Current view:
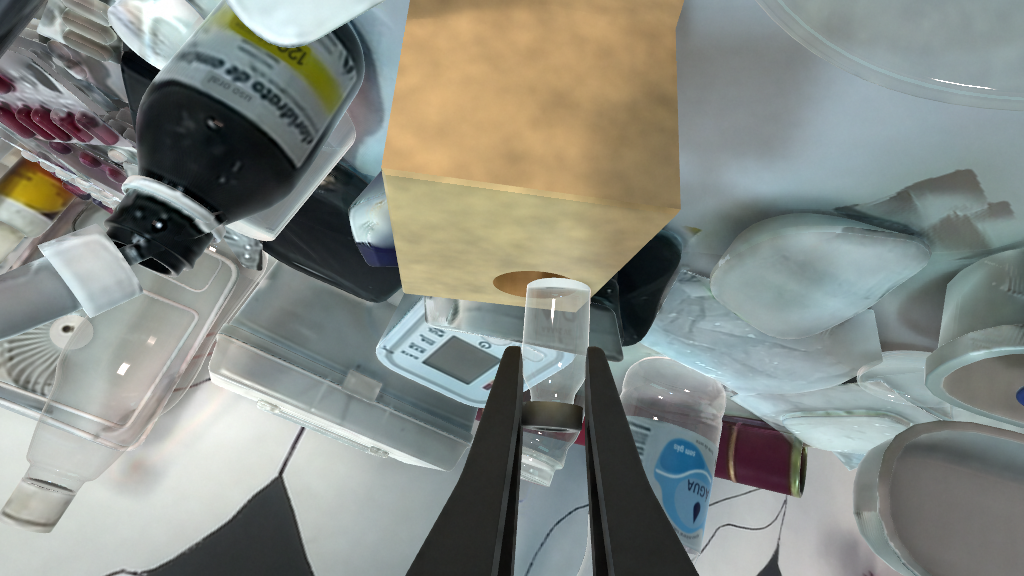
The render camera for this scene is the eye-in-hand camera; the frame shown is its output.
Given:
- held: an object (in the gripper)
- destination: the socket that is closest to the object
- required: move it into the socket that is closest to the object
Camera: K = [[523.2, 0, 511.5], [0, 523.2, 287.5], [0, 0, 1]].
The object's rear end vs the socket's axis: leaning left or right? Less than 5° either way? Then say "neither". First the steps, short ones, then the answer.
Leading end at [558, 289]
30 mm back along its center line: [551, 410]
If it were straight, that would be at [552, 410]
The difference has a component of 1.0 px left
At about 4.29 px/mm, that's 1.0 / 4.29 = 0.2 mm
Its rear end leans asin(0.2 / 30) = 0° that way
Final answer: neither

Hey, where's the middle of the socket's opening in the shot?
[535, 285]

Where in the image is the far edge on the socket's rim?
[535, 298]

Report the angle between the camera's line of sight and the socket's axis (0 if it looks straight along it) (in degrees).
72

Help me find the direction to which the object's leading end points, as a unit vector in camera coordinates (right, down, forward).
[0.08, -0.94, 0.34]

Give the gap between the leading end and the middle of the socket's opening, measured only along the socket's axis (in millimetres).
0.5

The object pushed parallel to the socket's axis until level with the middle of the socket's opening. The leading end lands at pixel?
[558, 287]
